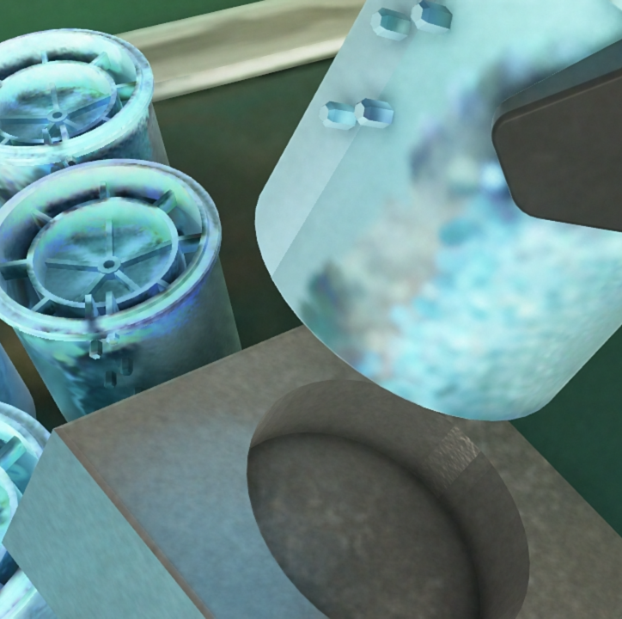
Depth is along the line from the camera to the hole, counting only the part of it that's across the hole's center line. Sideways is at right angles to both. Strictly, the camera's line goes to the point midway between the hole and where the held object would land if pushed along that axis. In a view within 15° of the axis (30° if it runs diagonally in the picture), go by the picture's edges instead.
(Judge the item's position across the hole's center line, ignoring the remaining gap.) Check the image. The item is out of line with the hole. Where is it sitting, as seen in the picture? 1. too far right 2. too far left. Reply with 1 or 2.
2
